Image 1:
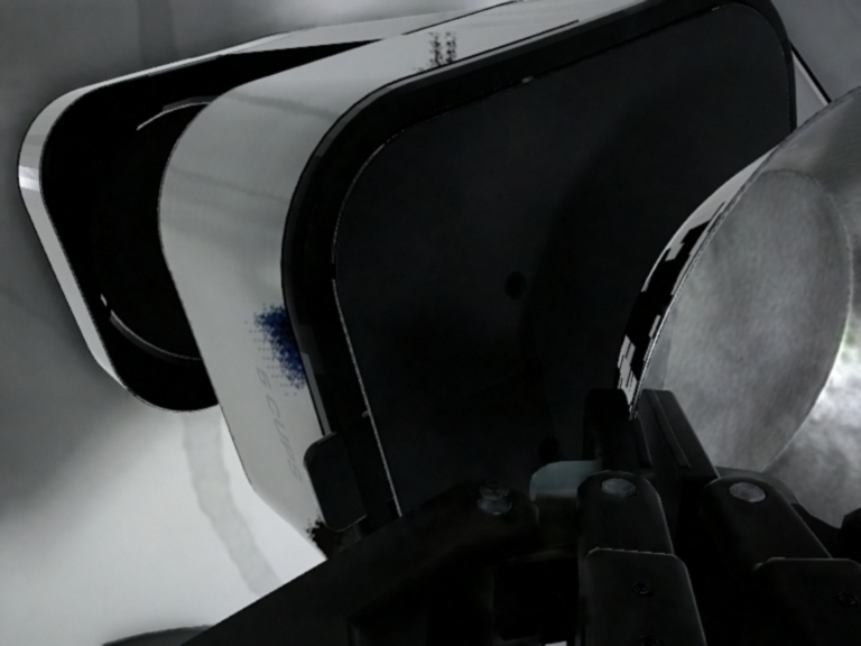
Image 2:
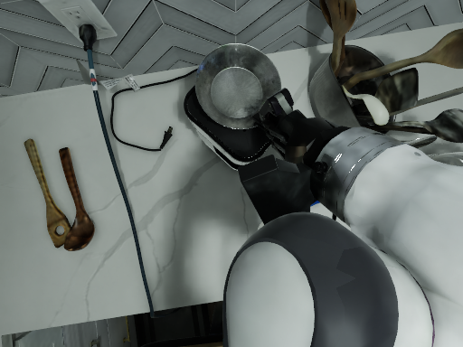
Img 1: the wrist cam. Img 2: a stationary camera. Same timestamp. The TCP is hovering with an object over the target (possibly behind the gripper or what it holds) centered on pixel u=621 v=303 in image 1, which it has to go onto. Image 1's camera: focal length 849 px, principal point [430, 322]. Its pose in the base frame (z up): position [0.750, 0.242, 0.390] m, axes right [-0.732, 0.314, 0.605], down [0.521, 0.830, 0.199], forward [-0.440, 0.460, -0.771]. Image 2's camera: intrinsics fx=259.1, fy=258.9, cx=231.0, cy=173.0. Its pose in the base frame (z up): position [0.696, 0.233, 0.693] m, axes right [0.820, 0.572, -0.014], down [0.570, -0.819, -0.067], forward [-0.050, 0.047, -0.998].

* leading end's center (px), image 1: [736, 343]
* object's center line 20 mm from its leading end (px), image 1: [810, 371]
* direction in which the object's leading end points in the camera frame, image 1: [-0.57, -0.30, 0.76]
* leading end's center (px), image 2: [236, 93]
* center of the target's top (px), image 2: [237, 109]
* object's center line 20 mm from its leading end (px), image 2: [238, 88]
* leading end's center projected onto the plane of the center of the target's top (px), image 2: [236, 97]
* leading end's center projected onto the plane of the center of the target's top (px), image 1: [667, 326]
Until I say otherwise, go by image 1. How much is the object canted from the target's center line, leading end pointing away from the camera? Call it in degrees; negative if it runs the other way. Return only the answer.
0
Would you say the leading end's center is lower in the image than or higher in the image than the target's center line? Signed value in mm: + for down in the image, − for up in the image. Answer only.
3.0
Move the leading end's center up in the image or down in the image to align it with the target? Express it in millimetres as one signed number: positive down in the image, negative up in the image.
-3.0
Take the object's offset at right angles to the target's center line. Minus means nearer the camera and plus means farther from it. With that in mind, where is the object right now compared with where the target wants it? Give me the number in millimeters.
+20.9 mm
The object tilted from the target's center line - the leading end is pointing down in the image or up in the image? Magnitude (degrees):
6 degrees up
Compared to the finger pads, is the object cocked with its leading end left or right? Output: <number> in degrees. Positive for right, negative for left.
-38
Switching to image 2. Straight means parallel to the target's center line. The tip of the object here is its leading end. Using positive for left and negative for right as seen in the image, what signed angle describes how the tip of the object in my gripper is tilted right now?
6°
